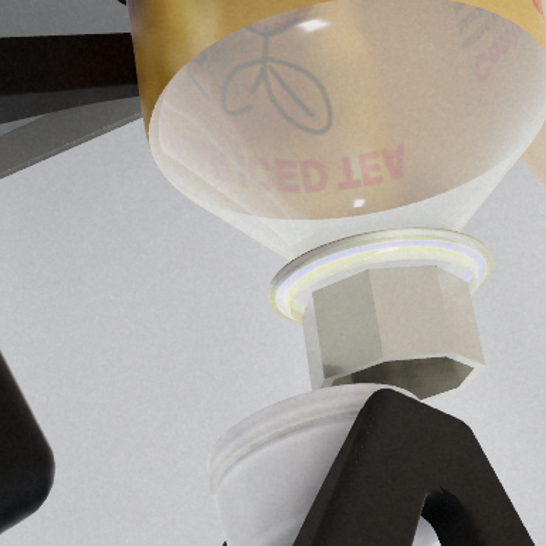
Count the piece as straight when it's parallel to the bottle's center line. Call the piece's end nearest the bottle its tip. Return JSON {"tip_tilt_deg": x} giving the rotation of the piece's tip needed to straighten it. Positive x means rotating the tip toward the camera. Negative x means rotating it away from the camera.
{"tip_tilt_deg": 9}

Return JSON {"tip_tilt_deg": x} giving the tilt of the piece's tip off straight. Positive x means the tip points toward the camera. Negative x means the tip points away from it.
{"tip_tilt_deg": -9}

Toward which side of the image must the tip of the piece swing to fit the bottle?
Right

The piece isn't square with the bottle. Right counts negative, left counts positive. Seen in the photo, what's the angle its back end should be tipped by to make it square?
7°

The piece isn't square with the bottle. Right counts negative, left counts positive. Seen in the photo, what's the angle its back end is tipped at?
-7°

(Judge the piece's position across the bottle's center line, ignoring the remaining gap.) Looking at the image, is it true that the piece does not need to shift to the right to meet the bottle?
No
